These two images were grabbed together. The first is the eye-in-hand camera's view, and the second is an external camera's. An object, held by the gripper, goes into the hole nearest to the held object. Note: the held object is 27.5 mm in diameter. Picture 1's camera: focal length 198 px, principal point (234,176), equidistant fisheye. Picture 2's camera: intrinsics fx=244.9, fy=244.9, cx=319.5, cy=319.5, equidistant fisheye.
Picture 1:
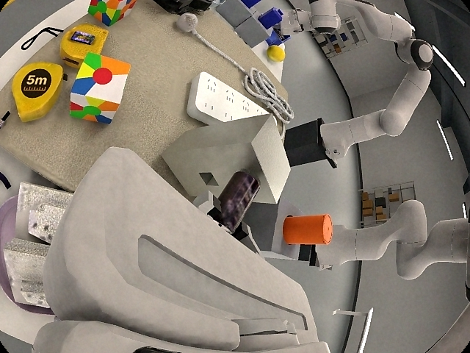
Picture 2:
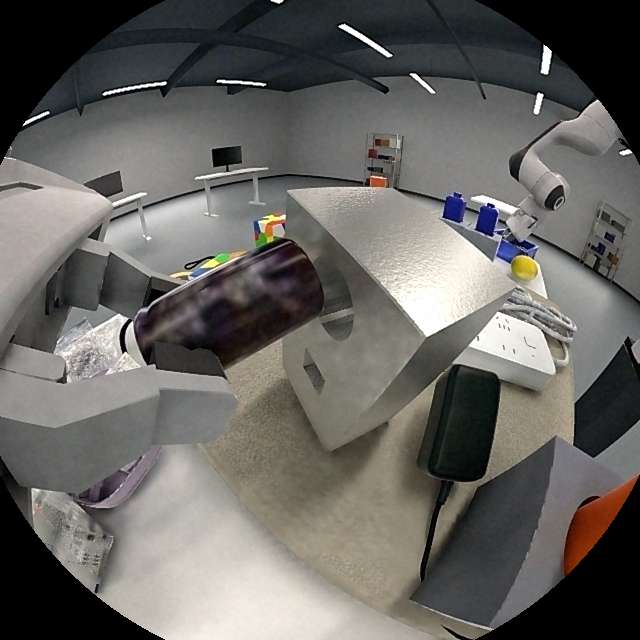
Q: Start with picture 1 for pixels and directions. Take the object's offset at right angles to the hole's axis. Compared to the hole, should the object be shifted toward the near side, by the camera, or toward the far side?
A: Toward the far side, 9.4 mm.

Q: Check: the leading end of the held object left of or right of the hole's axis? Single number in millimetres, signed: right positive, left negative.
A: 0.6

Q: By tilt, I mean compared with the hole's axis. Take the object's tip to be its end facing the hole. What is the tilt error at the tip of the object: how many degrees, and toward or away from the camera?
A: 12° toward the camera

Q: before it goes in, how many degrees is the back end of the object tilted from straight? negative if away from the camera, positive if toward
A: -12°

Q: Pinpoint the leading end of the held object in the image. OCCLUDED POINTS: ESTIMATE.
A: (247,180)

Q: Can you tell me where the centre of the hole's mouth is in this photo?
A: (246,179)

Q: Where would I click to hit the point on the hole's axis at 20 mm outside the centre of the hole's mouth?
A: (238,194)

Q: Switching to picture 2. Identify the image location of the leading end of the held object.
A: (301,276)

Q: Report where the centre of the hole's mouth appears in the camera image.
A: (328,299)

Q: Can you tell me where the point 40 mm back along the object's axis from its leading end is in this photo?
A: (184,338)

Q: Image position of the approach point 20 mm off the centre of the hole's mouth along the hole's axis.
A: (270,316)

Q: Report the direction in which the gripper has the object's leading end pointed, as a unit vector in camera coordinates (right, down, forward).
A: [0.82, -0.47, 0.33]

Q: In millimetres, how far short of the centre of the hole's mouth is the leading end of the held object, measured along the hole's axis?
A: 7.6 mm

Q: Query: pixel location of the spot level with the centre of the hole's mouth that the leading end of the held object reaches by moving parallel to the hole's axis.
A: (322,271)

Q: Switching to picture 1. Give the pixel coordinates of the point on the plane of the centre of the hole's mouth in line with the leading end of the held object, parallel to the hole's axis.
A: (250,174)

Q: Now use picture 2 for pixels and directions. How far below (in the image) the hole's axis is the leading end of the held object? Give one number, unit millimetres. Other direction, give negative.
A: -9.4
